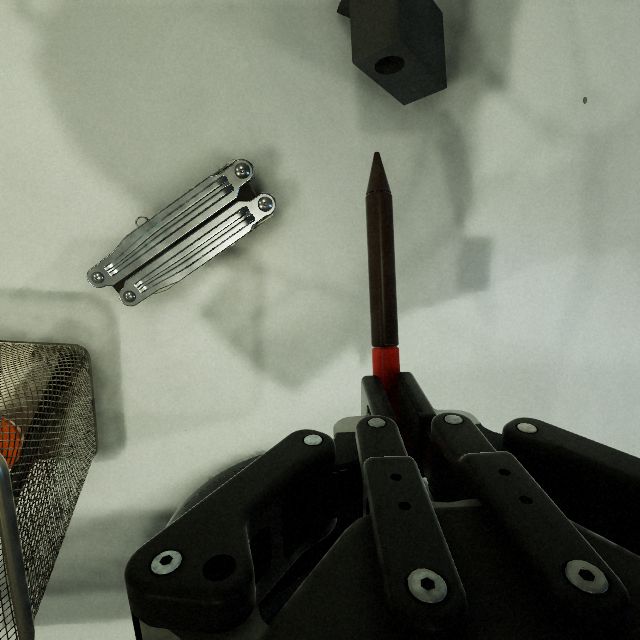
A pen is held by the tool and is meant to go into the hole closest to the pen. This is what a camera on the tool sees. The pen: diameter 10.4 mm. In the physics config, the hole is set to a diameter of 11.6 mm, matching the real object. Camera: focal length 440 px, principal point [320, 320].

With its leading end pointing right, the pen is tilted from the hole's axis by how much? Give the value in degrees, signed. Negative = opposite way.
0
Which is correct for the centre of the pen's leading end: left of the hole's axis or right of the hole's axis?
left
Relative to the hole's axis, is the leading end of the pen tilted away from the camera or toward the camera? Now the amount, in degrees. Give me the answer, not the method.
toward, 1 deg
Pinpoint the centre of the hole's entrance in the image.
[389, 65]
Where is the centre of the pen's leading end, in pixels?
[376, 152]
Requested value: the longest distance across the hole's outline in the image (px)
31 px
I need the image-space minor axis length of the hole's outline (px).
18 px
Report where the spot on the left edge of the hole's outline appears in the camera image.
[374, 67]
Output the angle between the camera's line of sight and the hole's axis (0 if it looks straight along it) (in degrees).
58 deg
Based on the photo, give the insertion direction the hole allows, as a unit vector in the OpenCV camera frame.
[-0.04, -1.00, 0.04]
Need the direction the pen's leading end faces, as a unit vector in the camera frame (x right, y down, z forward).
[-0.04, -1.00, 0.02]
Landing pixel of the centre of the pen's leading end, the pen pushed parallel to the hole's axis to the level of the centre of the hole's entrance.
[372, 66]
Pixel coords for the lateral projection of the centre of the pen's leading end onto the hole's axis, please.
[394, 151]
